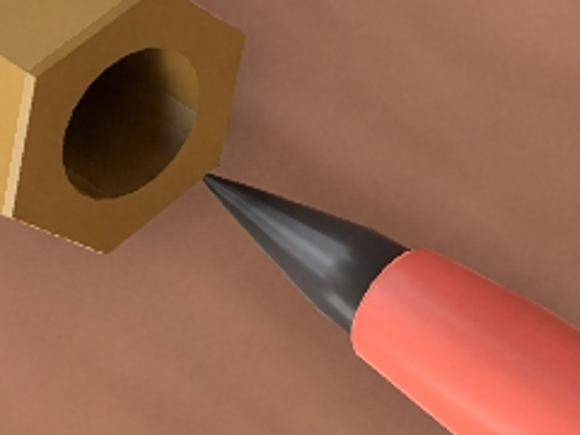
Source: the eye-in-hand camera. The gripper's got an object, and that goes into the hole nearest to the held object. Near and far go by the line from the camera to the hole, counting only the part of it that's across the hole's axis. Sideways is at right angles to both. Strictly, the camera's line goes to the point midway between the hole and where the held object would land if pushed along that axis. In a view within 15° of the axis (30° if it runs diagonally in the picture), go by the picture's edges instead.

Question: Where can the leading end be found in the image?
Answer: (206, 177)
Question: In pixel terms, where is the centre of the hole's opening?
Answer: (132, 124)
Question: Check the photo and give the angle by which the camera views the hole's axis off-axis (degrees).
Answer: 51.2°
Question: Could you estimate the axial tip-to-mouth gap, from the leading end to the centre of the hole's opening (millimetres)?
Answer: 2.7 mm
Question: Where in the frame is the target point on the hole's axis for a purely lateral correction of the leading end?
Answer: (165, 145)
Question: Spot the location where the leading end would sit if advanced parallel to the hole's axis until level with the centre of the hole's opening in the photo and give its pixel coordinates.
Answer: (173, 156)
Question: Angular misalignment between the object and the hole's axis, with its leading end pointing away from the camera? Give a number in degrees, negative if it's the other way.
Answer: -10.5
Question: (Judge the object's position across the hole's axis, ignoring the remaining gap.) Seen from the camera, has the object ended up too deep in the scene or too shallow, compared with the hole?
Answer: Too deep
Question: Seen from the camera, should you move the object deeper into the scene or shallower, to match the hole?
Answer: Shallower
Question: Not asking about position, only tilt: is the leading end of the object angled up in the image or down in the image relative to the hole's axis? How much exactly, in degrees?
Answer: up, 0.4°
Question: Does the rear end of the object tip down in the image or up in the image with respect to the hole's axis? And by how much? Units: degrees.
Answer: down, 0.4°
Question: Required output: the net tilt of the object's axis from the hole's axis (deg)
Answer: 10.5°
